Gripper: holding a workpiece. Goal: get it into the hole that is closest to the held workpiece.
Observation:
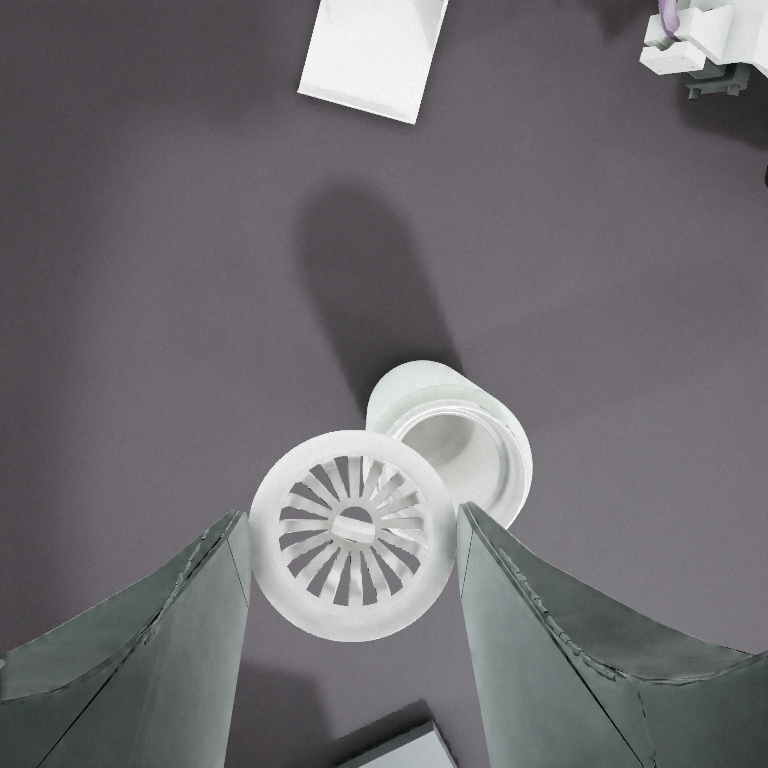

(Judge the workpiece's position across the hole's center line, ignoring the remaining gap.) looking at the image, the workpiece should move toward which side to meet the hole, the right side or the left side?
the right side
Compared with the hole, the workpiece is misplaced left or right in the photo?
Left
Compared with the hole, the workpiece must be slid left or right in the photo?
Right
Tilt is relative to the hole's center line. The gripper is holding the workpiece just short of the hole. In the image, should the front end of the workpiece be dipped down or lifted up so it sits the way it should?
up
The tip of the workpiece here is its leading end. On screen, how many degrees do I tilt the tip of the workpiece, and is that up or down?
8°, up
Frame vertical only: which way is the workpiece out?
Toward the top
